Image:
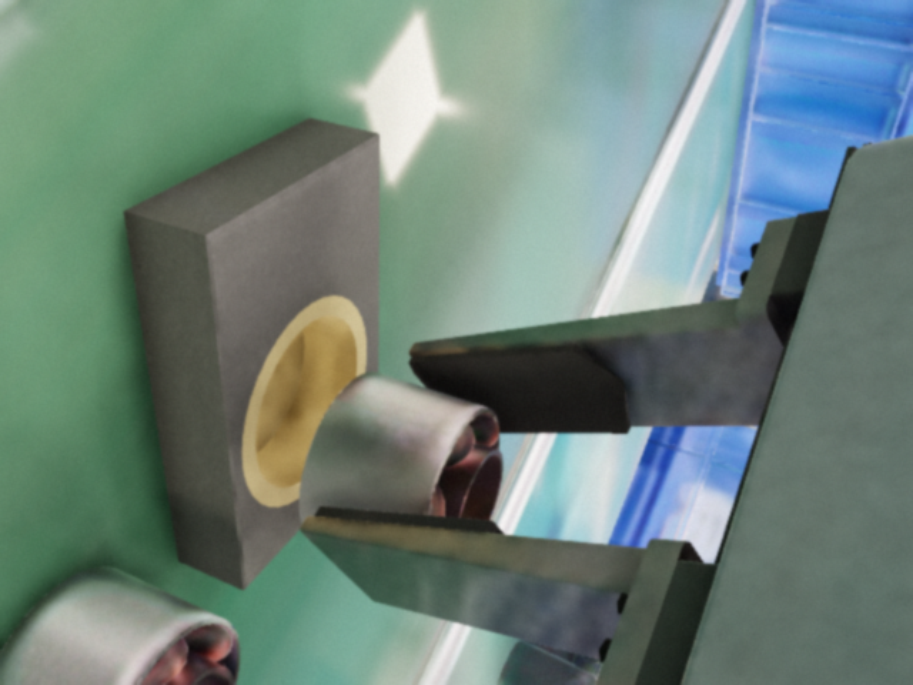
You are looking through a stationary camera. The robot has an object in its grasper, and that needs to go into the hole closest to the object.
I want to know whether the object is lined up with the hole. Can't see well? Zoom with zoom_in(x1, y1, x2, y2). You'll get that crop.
zoom_in(180, 270, 570, 660)
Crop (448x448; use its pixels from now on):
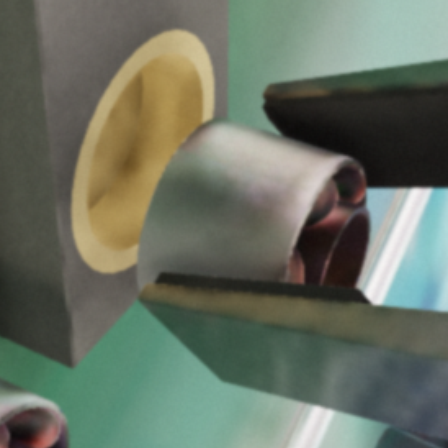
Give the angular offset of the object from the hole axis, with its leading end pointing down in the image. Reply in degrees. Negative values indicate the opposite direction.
1
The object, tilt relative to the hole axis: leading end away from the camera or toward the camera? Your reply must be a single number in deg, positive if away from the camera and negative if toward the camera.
0
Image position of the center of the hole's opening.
(149, 152)
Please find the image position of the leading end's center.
(193, 214)
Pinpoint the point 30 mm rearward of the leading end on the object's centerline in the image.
(314, 258)
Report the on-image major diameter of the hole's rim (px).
208 px
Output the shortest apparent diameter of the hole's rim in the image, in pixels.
96 px
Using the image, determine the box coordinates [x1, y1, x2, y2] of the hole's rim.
[87, 52, 203, 250]
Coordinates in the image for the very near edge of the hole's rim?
(100, 132)
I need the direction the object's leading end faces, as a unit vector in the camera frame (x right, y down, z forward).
[-0.90, -0.26, 0.35]
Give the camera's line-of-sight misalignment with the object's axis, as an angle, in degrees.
65°
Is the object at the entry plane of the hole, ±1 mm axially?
No
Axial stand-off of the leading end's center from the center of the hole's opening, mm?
14.4 mm
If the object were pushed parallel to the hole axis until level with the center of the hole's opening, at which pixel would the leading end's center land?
(138, 194)
